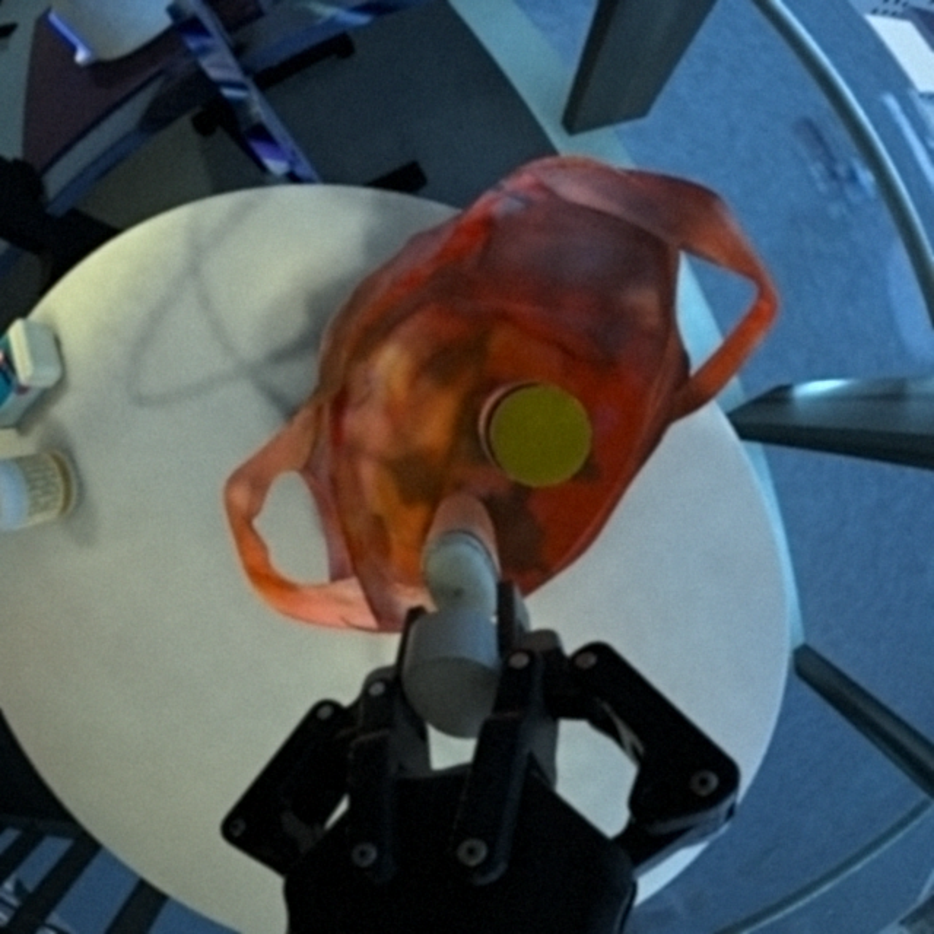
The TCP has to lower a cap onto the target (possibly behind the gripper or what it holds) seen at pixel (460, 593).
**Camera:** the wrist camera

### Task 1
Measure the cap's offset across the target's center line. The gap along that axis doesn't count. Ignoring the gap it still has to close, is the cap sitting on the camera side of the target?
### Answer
No
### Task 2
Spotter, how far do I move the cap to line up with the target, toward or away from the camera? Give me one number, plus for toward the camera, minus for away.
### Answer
+8.3 mm
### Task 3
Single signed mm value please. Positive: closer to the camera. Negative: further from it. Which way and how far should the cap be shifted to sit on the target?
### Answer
8.3
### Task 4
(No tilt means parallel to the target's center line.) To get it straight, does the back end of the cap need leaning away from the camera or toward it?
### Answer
Toward the camera
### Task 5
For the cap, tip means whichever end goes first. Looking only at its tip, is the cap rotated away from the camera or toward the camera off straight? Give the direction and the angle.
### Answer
Toward the camera, 16°
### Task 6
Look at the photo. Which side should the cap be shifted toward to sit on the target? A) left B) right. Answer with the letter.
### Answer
A
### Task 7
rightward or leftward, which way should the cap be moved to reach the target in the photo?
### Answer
leftward
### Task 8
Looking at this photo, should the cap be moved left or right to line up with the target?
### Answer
It should be moved left.
